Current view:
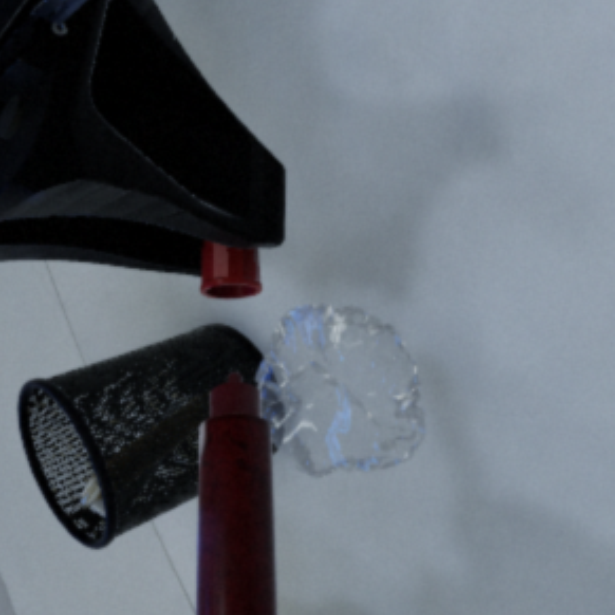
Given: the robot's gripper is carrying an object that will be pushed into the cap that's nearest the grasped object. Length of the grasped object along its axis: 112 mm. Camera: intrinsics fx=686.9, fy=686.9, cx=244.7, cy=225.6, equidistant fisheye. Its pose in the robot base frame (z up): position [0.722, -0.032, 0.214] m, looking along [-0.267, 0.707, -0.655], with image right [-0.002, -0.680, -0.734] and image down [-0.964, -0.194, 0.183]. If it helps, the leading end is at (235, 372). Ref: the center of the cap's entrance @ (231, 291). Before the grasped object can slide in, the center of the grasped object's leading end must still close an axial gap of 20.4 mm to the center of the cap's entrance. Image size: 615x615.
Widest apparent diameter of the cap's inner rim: 51 px
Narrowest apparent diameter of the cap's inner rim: 13 px
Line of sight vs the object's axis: 59.7 deg
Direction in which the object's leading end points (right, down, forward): [-0.01, -0.74, 0.68]
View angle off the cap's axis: 75.2 deg
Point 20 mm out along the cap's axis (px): (234, 376)
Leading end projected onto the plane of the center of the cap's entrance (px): (232, 280)
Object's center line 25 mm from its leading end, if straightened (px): (239, 490)
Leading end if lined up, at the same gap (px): (234, 378)
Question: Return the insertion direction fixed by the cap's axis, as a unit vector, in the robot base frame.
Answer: [0.81, 0.45, -0.37]
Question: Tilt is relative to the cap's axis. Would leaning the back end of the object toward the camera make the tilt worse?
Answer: Yes
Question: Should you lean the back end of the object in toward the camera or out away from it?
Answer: away
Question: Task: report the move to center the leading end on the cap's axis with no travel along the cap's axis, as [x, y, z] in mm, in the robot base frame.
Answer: [-5.7, 6.1, -5.1]
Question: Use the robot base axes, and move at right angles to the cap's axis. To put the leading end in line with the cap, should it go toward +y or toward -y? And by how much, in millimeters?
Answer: 6.1 mm +y
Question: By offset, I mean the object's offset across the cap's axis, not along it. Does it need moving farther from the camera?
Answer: Yes.
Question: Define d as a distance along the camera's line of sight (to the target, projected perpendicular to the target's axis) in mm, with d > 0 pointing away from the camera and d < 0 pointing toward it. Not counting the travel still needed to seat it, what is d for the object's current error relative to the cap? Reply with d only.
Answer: -9.8
